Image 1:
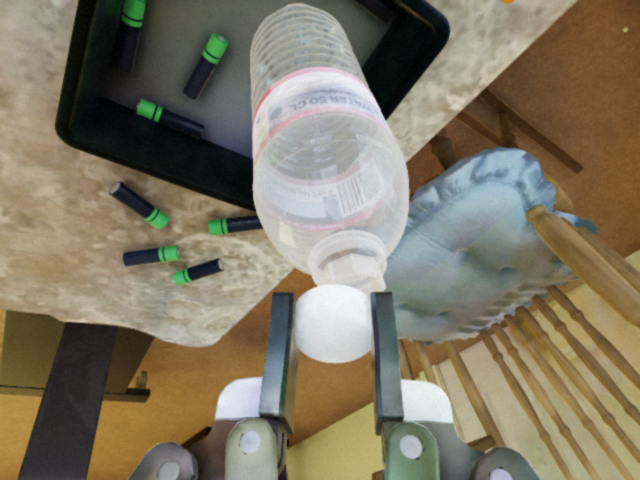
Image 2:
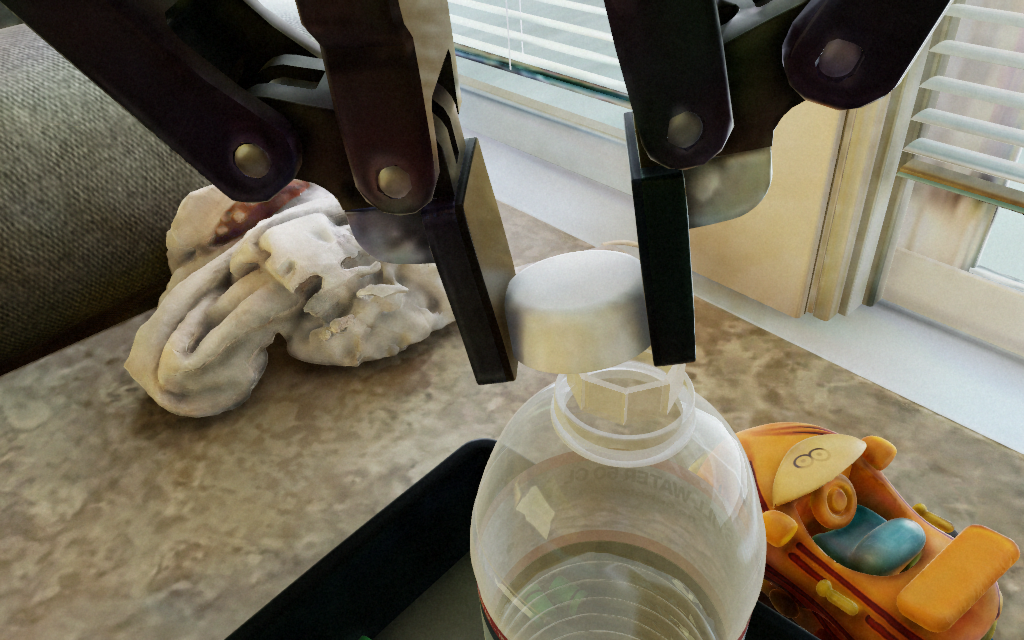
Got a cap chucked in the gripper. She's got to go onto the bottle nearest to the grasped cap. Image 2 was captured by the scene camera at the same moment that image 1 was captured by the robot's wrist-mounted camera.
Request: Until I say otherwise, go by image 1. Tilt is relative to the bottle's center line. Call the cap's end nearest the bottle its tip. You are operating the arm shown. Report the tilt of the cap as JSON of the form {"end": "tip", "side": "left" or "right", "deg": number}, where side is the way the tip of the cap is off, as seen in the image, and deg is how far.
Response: {"end": "tip", "side": "right", "deg": 8}

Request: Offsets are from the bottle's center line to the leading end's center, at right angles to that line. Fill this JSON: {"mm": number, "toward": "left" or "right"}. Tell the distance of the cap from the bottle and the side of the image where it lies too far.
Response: {"mm": 7.9, "toward": "left"}

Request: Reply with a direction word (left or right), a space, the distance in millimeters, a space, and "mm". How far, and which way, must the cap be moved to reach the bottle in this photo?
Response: right 7.9 mm

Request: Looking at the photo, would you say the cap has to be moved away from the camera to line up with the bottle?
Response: No

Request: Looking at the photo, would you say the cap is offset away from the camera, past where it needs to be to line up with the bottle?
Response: Yes

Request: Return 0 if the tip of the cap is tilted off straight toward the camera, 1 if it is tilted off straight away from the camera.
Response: 1

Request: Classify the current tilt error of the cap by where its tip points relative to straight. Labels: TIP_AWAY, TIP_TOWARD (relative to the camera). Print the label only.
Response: TIP_AWAY

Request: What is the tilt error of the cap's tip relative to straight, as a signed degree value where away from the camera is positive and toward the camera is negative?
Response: +10°
